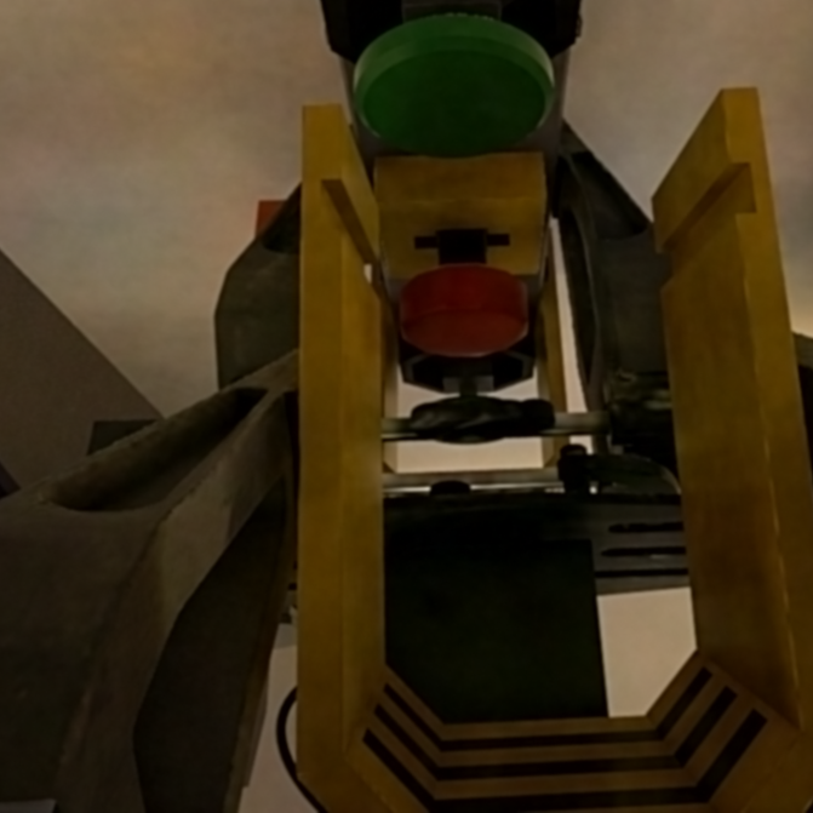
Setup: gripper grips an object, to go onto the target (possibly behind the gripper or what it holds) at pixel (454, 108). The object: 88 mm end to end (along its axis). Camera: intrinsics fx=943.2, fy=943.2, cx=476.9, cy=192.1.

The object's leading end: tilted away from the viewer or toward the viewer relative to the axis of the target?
toward

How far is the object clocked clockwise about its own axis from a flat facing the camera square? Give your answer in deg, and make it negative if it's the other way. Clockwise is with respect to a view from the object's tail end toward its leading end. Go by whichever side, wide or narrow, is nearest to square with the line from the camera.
+4

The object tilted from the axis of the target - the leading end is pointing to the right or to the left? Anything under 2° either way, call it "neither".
neither
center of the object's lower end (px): (521, 157)
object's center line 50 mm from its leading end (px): (542, 498)
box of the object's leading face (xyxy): [302, 85, 758, 209]
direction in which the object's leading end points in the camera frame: [-0.04, -0.96, 0.29]
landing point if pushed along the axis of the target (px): (518, 105)
